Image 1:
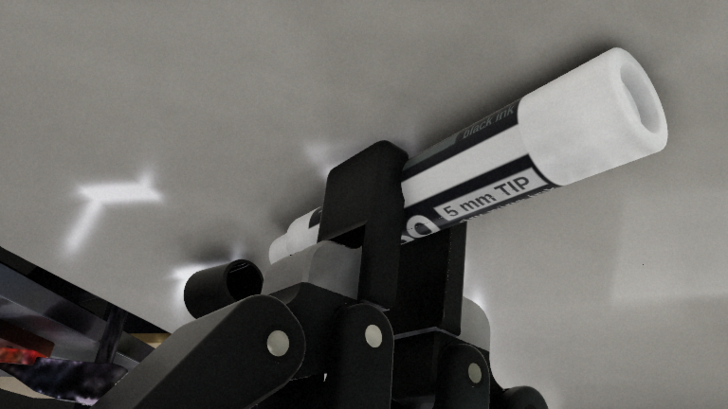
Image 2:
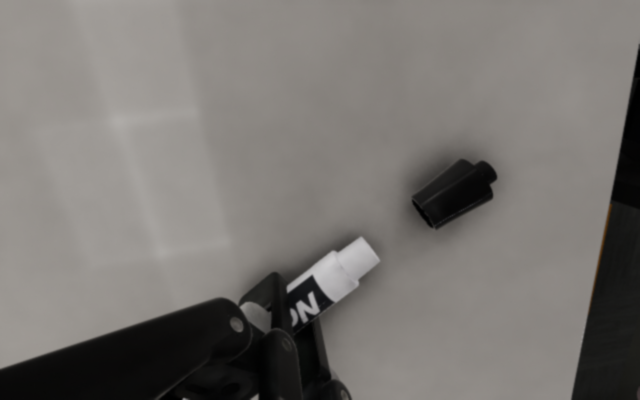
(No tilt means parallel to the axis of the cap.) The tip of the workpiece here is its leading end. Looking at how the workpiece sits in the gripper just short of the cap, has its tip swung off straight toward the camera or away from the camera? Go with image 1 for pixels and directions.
Its tip has swung 3° away from the camera.
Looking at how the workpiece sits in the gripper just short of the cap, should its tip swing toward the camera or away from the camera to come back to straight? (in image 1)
Its tip should swing 3° toward the camera.
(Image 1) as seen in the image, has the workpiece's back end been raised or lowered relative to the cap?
it's been raised.
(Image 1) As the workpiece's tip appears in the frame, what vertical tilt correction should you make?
Tip tilted up
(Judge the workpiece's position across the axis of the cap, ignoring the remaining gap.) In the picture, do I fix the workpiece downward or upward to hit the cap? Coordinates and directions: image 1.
Fix it downward in the picture.
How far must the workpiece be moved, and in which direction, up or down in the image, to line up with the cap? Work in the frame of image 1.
2.9 mm down
